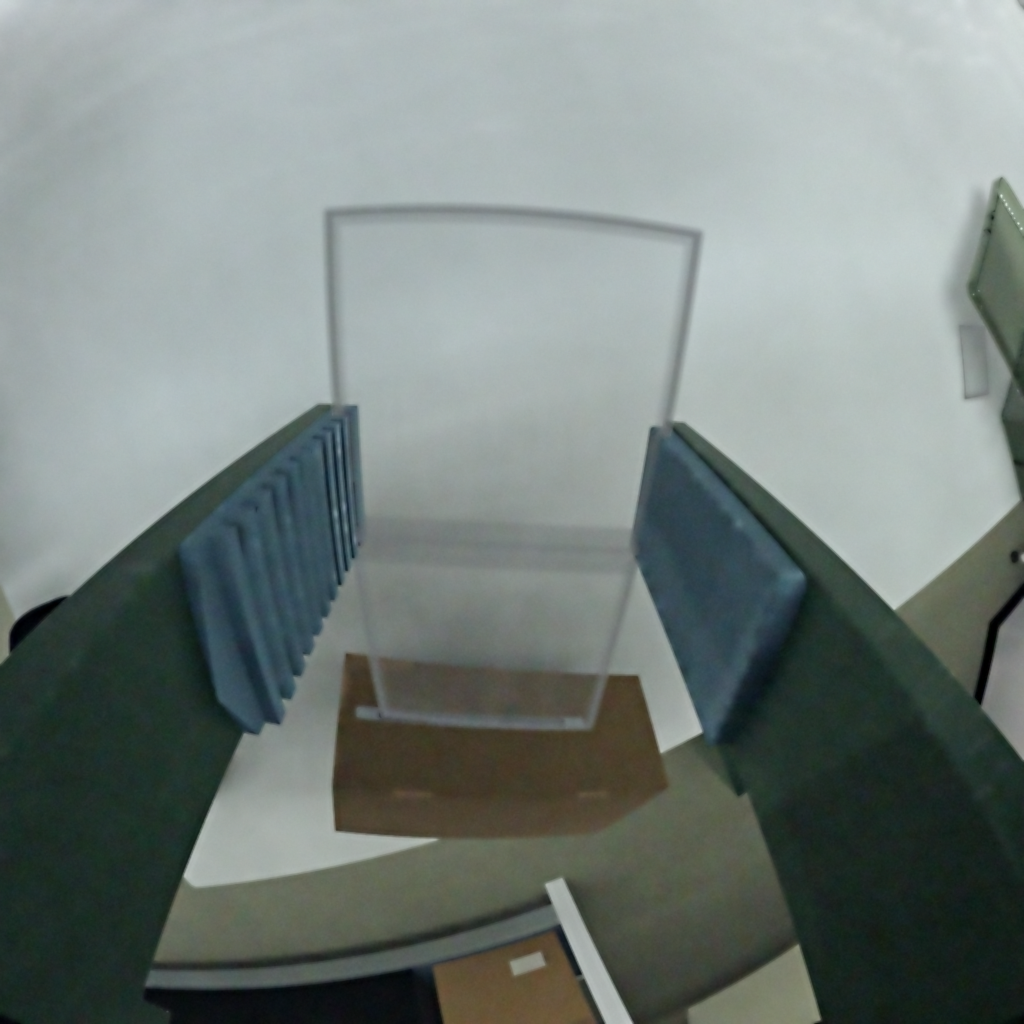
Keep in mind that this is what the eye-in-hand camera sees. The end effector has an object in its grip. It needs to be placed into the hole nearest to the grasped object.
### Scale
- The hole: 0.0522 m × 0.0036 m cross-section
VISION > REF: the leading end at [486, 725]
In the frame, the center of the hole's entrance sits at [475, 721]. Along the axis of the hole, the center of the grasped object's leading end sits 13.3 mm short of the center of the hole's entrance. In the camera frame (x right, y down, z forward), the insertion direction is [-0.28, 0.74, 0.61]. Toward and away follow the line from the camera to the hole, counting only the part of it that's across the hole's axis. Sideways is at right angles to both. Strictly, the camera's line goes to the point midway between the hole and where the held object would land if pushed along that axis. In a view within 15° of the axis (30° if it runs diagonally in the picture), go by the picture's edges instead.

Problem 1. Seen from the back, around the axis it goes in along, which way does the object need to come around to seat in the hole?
Counterclockwise

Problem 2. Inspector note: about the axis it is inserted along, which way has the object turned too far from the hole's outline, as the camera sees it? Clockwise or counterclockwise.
clockwise

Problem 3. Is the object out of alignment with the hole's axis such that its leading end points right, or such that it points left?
right

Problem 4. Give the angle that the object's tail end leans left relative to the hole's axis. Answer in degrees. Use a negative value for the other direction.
+14

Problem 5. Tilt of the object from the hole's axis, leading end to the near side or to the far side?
near side

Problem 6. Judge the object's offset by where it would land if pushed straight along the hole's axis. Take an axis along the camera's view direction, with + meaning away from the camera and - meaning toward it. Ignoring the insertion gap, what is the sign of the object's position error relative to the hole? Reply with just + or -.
-

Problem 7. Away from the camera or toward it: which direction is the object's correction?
Away from the camera.
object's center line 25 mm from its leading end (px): [489, 658]
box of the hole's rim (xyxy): [378, 710, 565, 728]
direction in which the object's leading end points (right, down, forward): [-0.06, 0.85, 0.53]
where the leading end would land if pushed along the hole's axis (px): [474, 746]
